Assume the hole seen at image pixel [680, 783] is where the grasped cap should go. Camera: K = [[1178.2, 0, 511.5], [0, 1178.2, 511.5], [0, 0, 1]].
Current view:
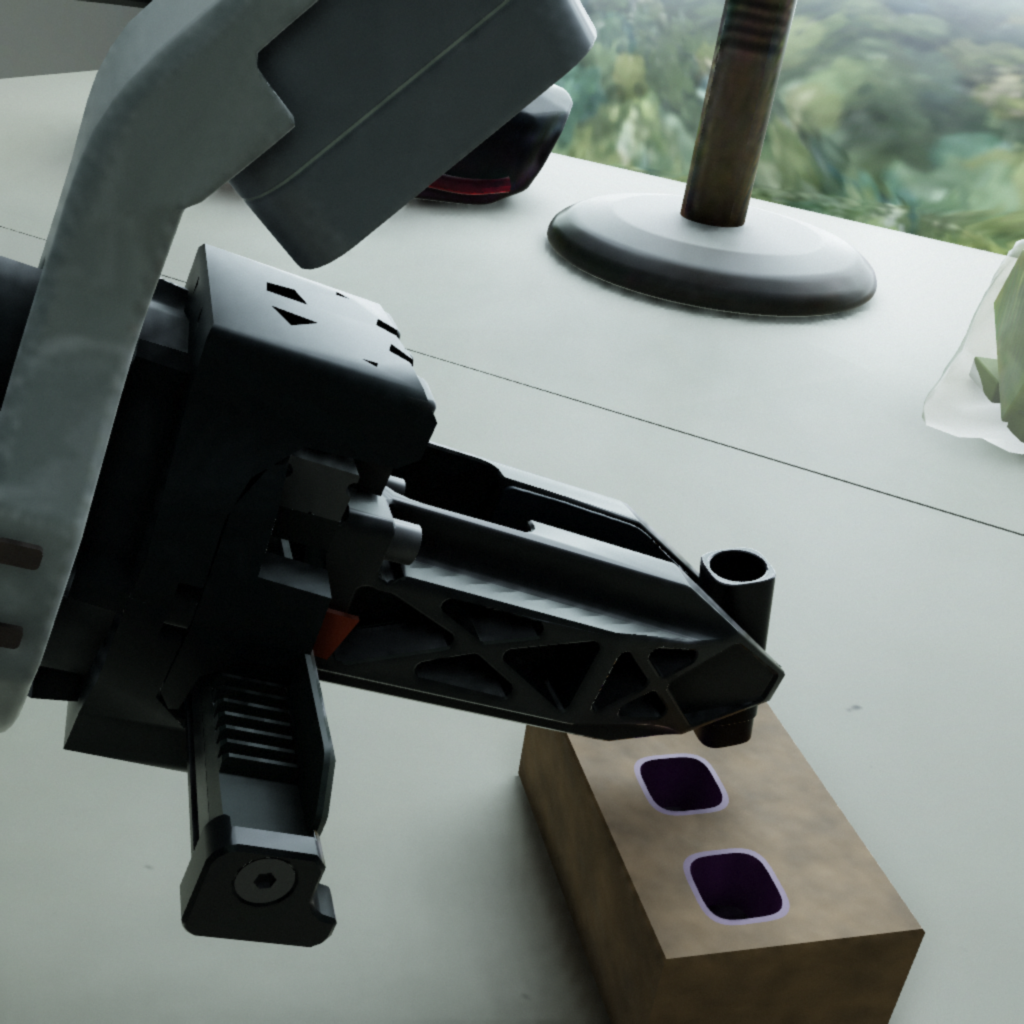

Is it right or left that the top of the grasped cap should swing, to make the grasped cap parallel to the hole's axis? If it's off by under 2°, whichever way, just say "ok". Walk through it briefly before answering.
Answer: Leading end at (719, 730)
30 mm back along its center line: (736, 581)
If it were straight, that would be at (759, 581)
The difference has a component of 21.5 px left
At about 6.43 px/mm, that's 21.5 / 6.43 = 3.3 mm
Its top leans asin(3.3 / 30) = 6° that way, so its leading end points right
Answer: Right
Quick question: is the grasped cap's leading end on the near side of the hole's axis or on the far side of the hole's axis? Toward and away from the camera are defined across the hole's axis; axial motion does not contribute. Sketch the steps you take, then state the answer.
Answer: Leading end at (719, 730), hole at (680, 783)
Gap along the axis ≈ 7.7 mm
Pushed straight in, it lands at (710, 765)
Its miss has a component of 25.8 px to the far side
Scale that way ≈ 3.64 px/mm
Offset = 25.8 / 3.64 = 7.1 mm
Answer: Far side
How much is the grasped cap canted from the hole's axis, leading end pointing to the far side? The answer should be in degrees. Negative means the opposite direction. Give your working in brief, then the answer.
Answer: If it were straight, the grasped cap would be seen about 54° from end-on
It's seen about 51° from end-on
Its top leans 54 - 51 = 3° to the near side, so its leading end points to the far side
Answer: 3
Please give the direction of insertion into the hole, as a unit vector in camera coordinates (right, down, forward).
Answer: [-0.13, 0.88, 0.46]
